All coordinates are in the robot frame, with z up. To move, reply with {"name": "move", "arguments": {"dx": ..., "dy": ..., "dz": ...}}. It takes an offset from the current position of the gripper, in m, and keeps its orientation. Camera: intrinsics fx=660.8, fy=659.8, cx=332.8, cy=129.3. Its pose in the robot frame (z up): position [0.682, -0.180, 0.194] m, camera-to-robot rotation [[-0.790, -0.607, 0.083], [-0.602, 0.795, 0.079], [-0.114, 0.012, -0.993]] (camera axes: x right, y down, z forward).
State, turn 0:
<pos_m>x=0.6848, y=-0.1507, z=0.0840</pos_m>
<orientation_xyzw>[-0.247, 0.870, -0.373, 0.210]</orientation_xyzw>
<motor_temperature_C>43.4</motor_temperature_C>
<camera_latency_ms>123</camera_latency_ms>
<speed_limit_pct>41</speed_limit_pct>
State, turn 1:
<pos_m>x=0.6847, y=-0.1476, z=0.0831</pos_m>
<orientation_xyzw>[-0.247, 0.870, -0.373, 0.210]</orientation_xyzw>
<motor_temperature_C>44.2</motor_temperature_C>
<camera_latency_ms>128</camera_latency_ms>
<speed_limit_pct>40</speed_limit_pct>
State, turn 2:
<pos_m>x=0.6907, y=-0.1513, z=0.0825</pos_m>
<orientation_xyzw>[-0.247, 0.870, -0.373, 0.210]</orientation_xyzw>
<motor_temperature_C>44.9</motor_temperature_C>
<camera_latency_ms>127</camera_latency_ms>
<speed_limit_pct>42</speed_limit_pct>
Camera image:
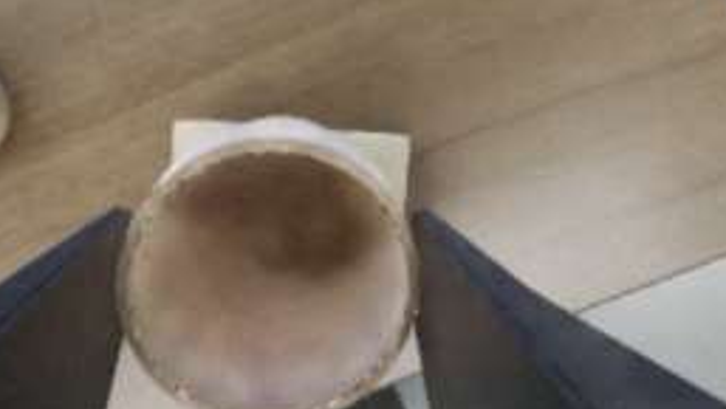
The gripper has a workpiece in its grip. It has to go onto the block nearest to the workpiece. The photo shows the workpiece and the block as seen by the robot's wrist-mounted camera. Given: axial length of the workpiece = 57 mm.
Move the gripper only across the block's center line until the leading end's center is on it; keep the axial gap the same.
{"name": "move", "arguments": {"dx": 0.0022, "dy": -0.0020, "dz": 0.0000}}

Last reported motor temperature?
44.9 C

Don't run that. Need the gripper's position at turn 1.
x=0.6847, y=-0.1476, z=0.0831
